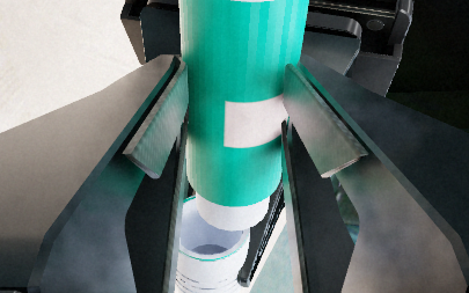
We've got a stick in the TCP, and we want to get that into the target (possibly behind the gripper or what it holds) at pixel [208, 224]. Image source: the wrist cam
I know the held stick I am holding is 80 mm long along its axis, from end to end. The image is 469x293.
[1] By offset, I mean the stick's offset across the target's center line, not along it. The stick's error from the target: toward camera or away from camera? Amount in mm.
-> Toward camera, 3 mm.

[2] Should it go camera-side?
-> No.

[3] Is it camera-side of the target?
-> Yes.

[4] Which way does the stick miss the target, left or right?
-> right
